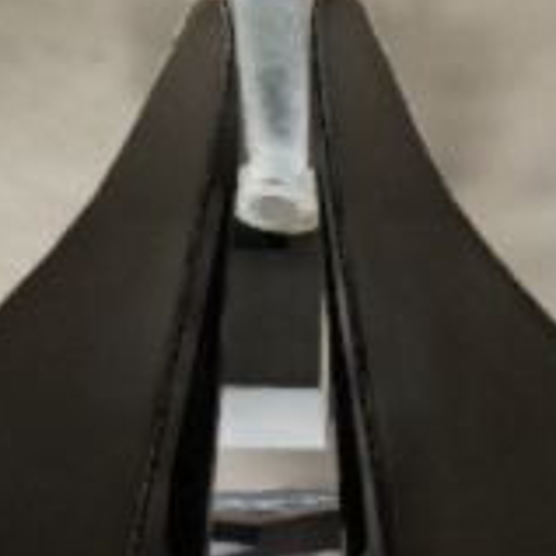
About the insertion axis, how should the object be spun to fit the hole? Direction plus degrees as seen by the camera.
CCW 7°
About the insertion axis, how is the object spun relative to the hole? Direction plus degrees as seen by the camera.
CW 7°
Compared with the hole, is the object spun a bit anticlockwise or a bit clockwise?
clockwise
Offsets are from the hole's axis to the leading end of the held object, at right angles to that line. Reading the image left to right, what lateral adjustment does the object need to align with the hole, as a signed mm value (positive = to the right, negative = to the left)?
-6 mm
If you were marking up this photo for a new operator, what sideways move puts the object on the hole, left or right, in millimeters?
Left, 6 mm
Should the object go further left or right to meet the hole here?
left
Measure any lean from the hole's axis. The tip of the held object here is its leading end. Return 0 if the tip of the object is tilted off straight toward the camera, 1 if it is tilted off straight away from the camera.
0
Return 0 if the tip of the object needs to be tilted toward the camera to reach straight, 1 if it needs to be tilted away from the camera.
1
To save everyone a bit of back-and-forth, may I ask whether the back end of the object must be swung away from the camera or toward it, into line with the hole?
Toward
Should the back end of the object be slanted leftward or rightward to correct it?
It should be slanted leftward.
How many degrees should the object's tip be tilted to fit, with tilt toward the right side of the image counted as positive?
2°
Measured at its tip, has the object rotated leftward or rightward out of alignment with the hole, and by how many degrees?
Leftward, 2°
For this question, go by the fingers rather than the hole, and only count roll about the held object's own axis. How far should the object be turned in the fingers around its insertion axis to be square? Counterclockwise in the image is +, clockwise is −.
9°
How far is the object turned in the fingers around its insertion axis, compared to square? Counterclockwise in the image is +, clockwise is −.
-9°
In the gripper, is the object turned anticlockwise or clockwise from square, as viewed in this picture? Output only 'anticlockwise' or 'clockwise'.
clockwise
